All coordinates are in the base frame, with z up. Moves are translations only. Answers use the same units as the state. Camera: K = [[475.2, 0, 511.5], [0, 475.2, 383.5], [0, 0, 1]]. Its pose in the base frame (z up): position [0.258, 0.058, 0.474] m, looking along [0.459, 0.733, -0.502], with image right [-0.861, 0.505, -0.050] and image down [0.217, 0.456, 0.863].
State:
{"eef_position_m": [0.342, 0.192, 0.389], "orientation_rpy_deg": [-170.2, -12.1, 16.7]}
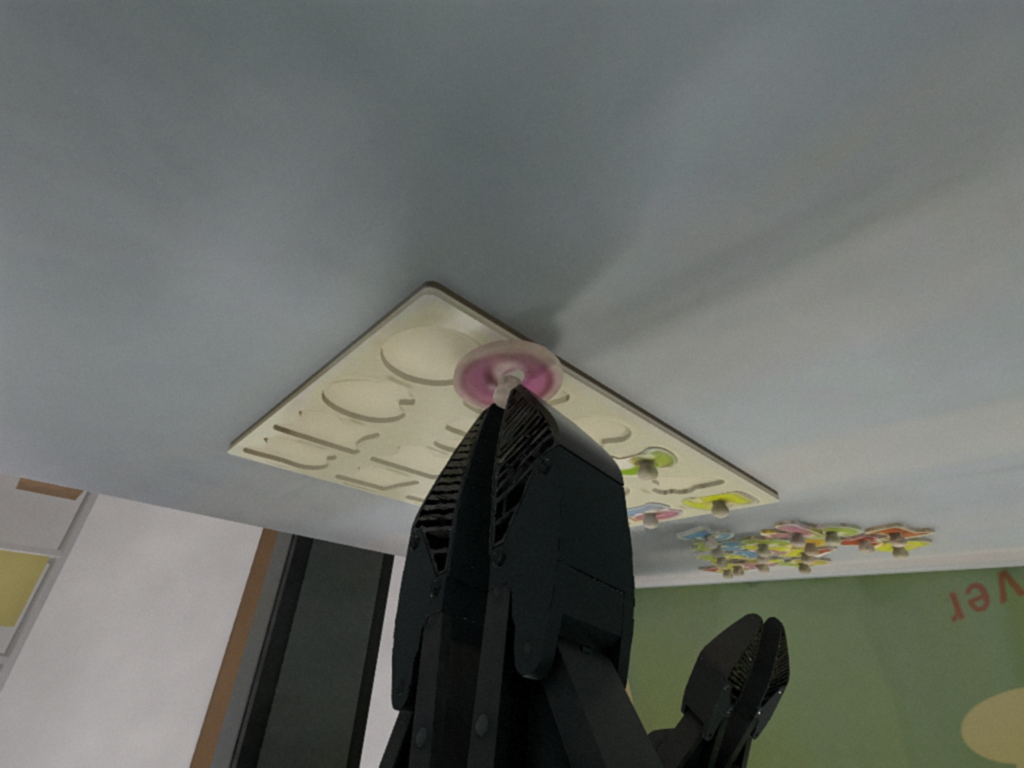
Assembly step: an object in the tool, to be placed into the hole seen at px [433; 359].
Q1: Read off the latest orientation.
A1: [-170.2, -12.1, 16.7]
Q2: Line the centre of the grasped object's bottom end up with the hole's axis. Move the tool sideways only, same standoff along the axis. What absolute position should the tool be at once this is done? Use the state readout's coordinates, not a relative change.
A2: [0.369, 0.179, 0.389]
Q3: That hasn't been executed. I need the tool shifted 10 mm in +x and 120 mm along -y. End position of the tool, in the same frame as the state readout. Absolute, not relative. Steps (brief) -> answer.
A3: Now at [0.342, 0.192, 0.389]
Move by [0.010, -0.120, 0.000]
x: 0.342 + 0.010 = 0.352
y: 0.192 - 0.120 = 0.072
z: 0.389 + 0.000 = 0.389
Final answer: [0.352, 0.072, 0.389]
